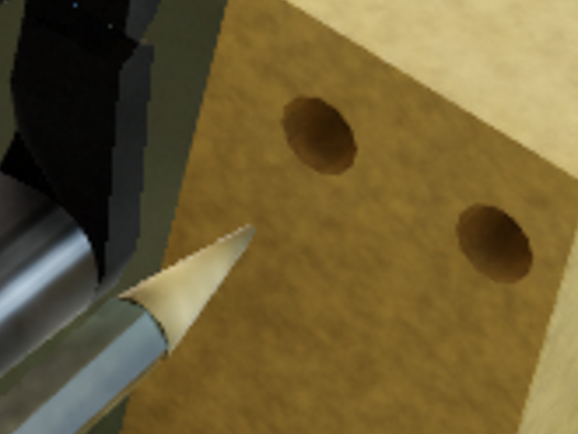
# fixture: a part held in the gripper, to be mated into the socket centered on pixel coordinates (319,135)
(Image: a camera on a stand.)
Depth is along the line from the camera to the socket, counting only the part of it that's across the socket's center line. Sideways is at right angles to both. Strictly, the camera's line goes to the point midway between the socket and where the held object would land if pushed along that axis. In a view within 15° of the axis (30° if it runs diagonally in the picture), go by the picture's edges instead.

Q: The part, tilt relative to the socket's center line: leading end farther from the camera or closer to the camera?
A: Closer
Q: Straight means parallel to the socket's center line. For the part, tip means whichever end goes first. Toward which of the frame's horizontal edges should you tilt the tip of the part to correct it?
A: Toward the bottom edge
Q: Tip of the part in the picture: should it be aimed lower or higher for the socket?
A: lower
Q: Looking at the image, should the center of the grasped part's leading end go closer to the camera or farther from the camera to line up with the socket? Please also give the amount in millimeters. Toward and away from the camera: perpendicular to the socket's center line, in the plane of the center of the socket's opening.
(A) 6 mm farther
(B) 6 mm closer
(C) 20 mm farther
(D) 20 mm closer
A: A
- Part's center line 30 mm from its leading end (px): [38, 421]
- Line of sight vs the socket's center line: 47°
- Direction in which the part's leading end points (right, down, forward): [0.56, -0.52, 0.64]
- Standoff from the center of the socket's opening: 19 mm
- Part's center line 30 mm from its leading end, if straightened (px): [45, 397]
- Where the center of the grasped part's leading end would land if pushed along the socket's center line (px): [376, 126]
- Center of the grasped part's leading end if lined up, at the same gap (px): [193, 238]
